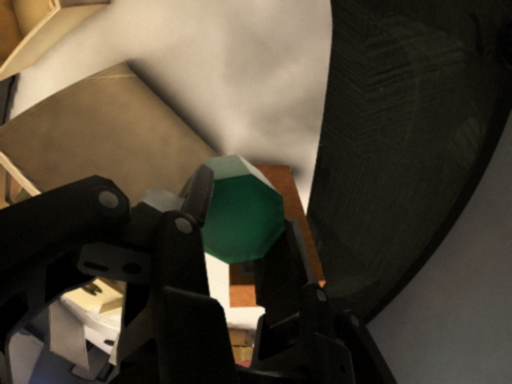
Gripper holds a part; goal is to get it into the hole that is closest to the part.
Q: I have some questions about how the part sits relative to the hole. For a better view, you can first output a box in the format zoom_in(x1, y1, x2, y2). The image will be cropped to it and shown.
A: zoom_in(140, 74, 450, 384)
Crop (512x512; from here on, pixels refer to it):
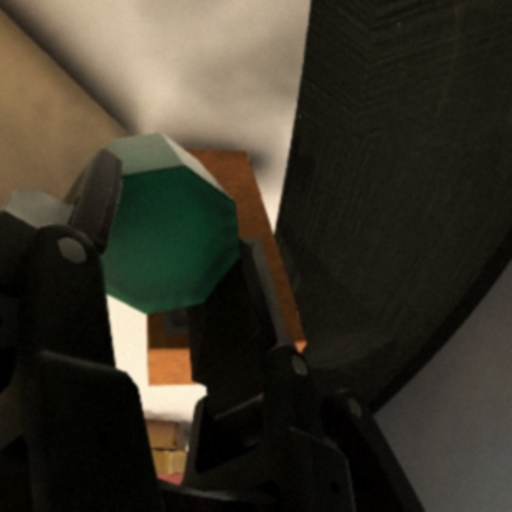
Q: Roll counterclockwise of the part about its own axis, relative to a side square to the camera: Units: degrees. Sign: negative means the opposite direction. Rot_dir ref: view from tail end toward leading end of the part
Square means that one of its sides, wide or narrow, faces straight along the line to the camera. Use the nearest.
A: +4
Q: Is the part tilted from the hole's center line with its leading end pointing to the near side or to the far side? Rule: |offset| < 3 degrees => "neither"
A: Near side
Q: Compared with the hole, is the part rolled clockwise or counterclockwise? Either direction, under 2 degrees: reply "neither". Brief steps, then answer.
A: Across its leading end, its midline runs from (133, 276) to (193, 265)
Matched to the hole, that would run from (133, 274) to (194, 267)
So it's rolled about 7° counterclockwise
Answer: Counterclockwise
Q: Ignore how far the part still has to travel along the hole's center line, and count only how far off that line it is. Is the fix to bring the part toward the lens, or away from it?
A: Away from the lens, 23.2 mm.
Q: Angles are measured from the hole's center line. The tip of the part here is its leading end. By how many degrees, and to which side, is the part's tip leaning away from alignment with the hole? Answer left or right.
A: 12 degrees, right
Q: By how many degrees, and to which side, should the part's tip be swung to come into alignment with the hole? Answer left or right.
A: 12 degrees, left
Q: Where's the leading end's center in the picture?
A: (163, 271)
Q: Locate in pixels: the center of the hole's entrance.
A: (218, 281)
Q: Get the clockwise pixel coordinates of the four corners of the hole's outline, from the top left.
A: (166, 243), (256, 242), (277, 322), (171, 326)
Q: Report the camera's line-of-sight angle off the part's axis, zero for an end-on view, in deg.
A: 59 degrees
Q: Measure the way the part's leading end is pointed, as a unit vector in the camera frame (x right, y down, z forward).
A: [0.10, 0.93, 0.36]
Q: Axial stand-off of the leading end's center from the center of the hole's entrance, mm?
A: 29.0 mm
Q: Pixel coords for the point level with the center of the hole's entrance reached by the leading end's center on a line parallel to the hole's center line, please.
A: (160, 323)
